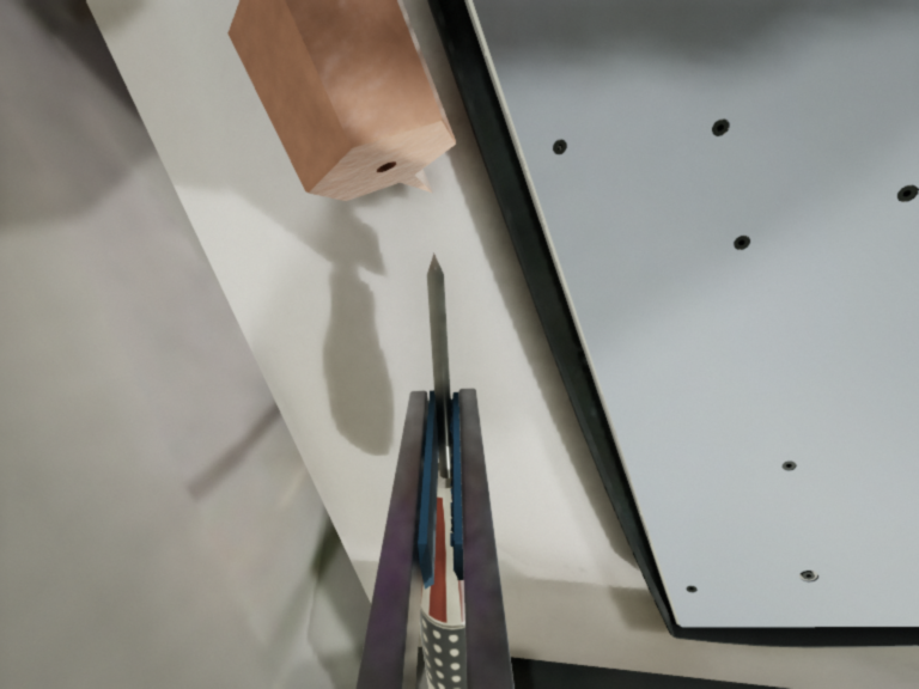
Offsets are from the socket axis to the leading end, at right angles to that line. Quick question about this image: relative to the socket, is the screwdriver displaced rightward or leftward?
It's displaced rightward.
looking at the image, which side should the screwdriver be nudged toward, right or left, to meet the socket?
left
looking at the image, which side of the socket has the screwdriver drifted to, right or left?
right
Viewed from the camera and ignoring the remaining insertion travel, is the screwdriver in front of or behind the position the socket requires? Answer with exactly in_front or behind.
behind
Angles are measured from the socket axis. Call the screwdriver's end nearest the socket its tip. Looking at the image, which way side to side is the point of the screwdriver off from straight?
Right
